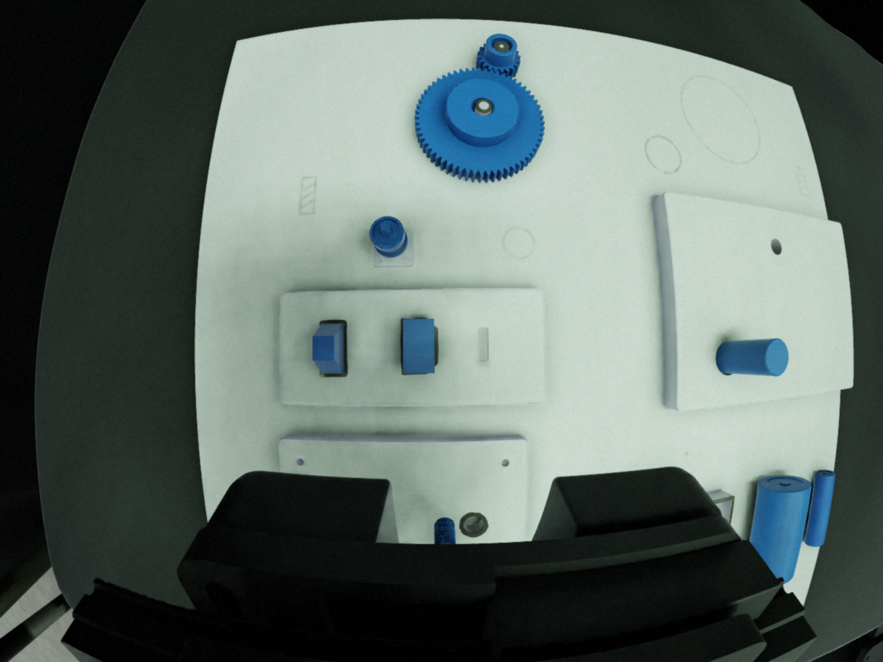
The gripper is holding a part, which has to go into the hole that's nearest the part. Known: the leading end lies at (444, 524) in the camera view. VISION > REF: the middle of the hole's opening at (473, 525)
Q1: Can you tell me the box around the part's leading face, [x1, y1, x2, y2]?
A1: [434, 516, 454, 532]
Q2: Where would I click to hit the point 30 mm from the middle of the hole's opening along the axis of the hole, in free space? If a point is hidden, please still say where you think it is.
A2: (480, 554)
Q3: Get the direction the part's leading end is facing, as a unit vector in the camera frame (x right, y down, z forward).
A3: [0.00, -0.18, 0.98]
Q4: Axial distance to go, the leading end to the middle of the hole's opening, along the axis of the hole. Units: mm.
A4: 13.6 mm
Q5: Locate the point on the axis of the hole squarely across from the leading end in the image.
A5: (476, 537)
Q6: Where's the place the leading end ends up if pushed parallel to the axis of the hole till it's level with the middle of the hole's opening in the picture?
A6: (443, 512)
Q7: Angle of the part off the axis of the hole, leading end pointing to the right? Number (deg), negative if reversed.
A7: 2
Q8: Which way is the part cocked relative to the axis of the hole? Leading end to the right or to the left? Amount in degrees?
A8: 2° right
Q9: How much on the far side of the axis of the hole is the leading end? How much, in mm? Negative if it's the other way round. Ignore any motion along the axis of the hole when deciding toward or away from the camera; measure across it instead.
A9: -8.1
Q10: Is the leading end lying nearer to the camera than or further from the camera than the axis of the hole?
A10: nearer
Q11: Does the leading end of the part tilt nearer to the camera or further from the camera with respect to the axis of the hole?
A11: nearer
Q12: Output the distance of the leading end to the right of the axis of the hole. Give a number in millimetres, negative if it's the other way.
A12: -12.3
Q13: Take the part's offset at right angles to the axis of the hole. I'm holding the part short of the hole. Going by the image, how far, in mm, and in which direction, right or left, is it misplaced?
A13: 12.3 mm, left
